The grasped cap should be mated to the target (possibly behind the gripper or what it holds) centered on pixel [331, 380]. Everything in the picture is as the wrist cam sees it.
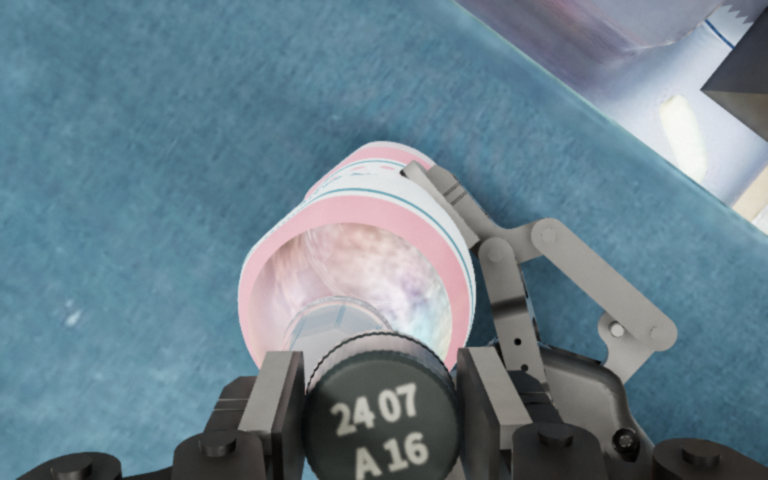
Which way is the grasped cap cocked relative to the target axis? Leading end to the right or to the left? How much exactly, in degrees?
3° left
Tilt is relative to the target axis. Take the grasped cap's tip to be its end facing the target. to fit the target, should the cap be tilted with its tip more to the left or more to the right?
right
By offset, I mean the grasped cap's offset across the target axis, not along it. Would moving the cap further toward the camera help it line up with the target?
Yes
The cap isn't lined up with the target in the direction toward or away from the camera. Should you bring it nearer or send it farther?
Nearer
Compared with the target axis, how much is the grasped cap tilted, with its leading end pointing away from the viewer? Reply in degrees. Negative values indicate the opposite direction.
8
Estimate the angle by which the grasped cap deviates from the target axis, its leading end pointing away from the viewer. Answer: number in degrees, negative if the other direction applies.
8
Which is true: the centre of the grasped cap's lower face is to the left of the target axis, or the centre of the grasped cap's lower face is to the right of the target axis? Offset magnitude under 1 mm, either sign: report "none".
right
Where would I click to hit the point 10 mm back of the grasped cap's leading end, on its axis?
(381, 418)
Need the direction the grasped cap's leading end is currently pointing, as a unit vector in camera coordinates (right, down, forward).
[-0.02, -0.08, 1.00]
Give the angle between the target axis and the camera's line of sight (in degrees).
23
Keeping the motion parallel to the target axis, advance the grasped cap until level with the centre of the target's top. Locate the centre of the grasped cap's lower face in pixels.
(381, 394)
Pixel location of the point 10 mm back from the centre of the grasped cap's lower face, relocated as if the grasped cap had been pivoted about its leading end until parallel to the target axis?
(377, 424)
